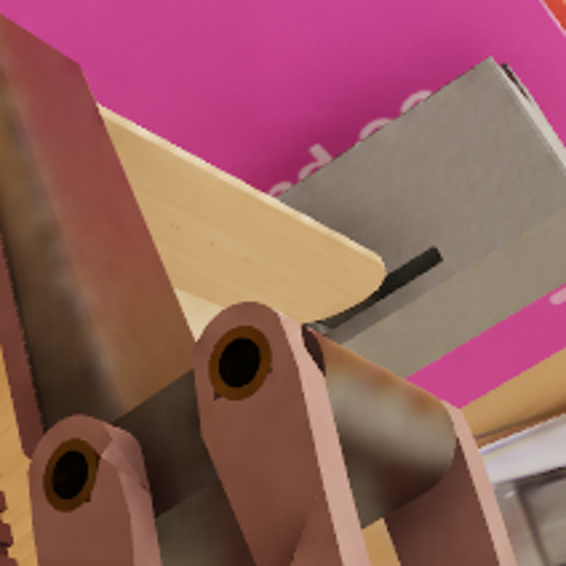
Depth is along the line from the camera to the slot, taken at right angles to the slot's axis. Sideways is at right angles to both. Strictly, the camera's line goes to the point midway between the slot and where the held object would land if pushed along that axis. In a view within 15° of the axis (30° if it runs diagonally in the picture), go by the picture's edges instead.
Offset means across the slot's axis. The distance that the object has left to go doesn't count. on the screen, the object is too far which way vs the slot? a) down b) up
a

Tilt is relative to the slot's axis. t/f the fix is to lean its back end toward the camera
true

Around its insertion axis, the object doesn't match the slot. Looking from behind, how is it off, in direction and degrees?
Clockwise by 7°

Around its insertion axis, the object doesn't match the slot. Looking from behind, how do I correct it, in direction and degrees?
Counter-clockwise by 7°
